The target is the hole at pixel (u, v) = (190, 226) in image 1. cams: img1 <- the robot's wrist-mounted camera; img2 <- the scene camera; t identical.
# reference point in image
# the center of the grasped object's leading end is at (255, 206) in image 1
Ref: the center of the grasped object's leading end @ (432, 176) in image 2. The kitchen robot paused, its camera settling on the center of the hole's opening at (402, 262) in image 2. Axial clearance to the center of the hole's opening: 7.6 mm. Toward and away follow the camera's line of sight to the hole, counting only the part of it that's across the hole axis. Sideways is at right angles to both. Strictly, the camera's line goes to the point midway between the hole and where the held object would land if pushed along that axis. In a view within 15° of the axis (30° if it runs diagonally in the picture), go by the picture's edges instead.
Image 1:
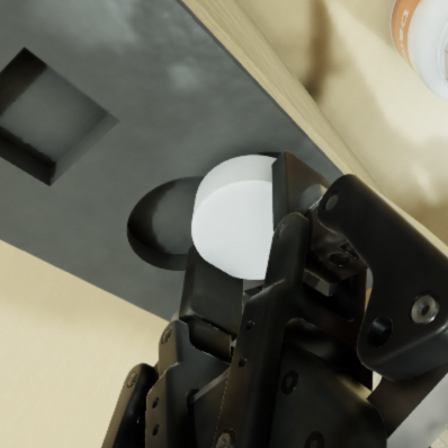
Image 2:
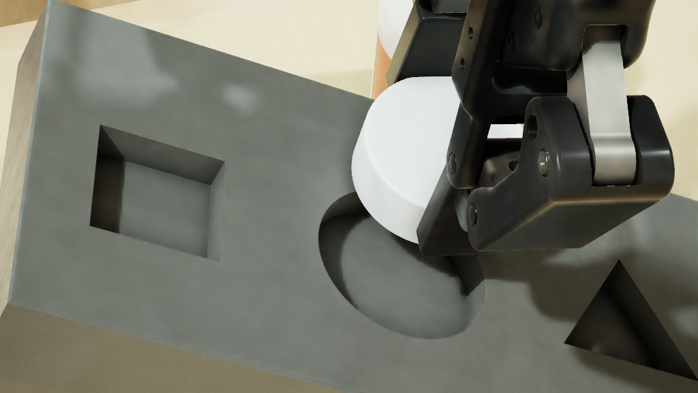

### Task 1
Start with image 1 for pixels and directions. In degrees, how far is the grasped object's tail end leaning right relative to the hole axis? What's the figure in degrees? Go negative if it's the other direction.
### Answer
-14
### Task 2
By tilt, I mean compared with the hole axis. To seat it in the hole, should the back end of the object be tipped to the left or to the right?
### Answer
right
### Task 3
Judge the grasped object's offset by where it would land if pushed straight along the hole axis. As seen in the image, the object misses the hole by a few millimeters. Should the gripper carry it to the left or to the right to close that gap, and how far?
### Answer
To the left, 25.6 mm
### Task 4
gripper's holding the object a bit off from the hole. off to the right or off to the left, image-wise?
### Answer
to the right
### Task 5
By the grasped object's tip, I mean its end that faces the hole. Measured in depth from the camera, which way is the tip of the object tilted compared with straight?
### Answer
Away from the camera
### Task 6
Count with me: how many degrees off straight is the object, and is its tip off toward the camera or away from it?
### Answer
8 degrees, away from the camera.
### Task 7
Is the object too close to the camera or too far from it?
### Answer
Too close
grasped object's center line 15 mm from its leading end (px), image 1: (254, 231)
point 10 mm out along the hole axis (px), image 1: (195, 244)
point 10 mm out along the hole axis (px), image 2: (419, 239)
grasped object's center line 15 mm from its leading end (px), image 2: (445, 145)
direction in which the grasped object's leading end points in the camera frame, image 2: [-0.19, 0.54, 0.82]
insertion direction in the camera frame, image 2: [-0.41, 0.61, 0.68]
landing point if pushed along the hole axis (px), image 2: (420, 194)
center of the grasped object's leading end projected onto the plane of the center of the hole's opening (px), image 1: (250, 193)
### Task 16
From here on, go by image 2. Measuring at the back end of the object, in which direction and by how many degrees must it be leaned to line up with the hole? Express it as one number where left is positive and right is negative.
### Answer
-8°
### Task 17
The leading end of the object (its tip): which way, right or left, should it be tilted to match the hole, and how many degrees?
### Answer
Left, 8°
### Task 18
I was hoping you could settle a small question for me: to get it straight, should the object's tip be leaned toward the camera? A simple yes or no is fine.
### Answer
Yes
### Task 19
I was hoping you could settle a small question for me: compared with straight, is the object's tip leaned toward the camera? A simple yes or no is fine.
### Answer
No
